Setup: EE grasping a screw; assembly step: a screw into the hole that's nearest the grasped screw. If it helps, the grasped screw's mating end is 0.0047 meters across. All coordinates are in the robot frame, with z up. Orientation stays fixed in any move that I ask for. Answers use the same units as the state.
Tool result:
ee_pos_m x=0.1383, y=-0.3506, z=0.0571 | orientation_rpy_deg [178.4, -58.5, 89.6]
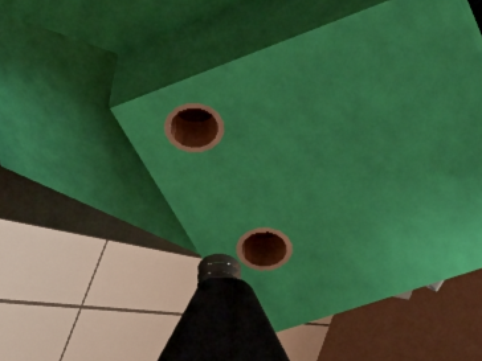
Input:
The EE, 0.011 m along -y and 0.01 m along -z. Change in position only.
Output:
x=0.0000, y=-0.0110, z=-0.0100

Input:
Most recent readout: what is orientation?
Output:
[178.4, -58.5, 89.6]
